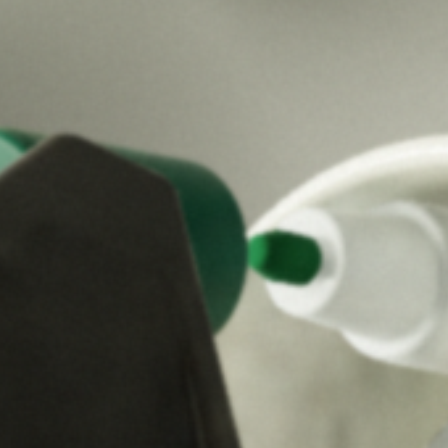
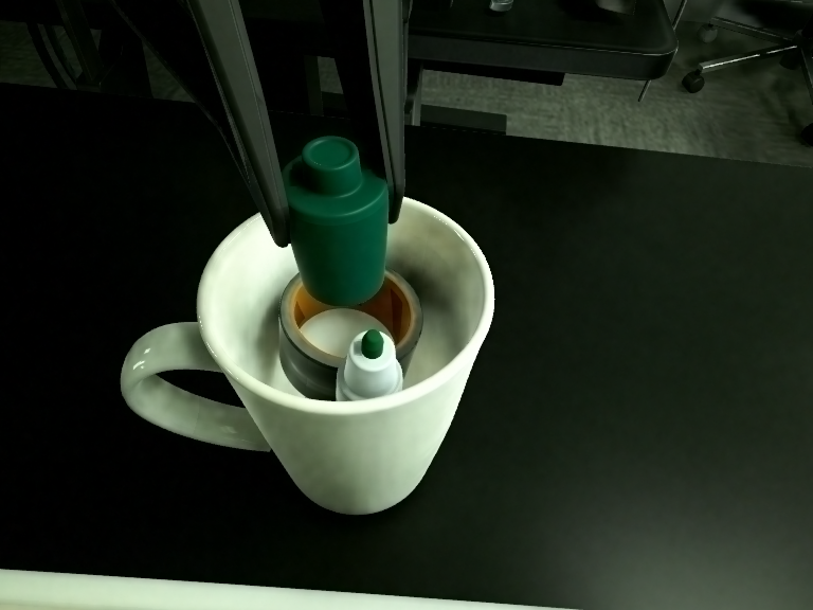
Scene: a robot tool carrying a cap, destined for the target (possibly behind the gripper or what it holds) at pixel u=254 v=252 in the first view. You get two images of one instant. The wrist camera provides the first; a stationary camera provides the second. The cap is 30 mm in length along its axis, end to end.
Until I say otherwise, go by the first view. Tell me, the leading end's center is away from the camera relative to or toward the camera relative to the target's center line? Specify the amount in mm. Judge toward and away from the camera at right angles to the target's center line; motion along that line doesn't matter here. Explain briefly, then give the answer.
The first view: leading end at (177, 256), target at (254, 252)
The second view: leading end at (343, 276), target at (372, 334)
Let g be the gap along the axis, d the offset away from the first view's camera, and s the offset downward in the first view
s ≈ 0.8 mm
In the first view it looks 6.7 mm out along the axis: 0.65 g + 0.76 d = 6.7
In the second view it looks -6.0 mm across the axis (right is positive): 0.98 d + 0.19 s = -6.0
Solving: g = 17.6 mm, d = -6.3 mm
=> Toward, 6.3 mm
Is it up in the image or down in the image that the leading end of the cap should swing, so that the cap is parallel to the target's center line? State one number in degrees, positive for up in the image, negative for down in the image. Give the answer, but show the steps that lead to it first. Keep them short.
Leading end at (177, 256)
10 mm back along its center line: (97, 252)
If it were straight, that would be at (96, 251)
The difference has a component of 1.4 px down in the image
At about 11.96 px/mm, that's 1.4 / 11.96 = 0.1 mm
Its back end leans asin(0.1 / 10) = 1° that way, so its leading end points up in the image
=> -1
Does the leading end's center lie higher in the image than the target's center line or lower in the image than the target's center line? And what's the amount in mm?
Lower, 0.8 mm
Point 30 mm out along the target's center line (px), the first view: (26, 237)
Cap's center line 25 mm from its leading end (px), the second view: (334, 177)
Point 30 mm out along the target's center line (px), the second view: (372, 240)
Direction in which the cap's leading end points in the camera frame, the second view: [-0.03, 0.64, 0.77]
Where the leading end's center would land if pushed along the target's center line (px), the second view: (346, 327)
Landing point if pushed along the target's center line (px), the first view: (304, 263)
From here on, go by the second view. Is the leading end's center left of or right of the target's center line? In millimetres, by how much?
Left, 5.9 mm
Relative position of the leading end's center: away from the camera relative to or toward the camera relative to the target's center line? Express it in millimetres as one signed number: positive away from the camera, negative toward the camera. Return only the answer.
+2.2
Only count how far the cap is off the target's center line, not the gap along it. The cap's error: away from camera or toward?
Away from the camera.
